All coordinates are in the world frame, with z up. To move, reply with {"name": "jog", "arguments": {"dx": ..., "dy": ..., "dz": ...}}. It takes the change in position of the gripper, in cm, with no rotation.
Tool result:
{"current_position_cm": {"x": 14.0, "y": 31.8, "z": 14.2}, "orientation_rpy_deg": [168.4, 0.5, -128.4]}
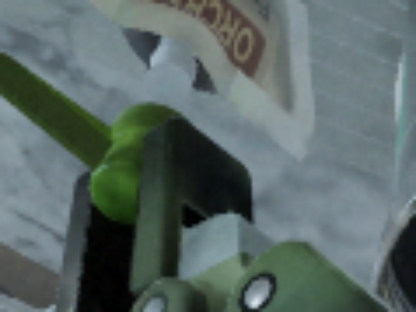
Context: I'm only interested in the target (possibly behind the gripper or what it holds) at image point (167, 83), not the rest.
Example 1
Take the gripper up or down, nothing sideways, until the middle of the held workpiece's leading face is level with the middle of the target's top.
{"name": "jog", "arguments": {"dx": 0.0, "dy": 0.0, "dz": -1.4}}
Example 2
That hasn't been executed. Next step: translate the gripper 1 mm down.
{"name": "jog", "arguments": {"dx": 0.0, "dy": 0.0, "dz": -0.1}}
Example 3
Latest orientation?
[168.4, 0.5, -128.4]
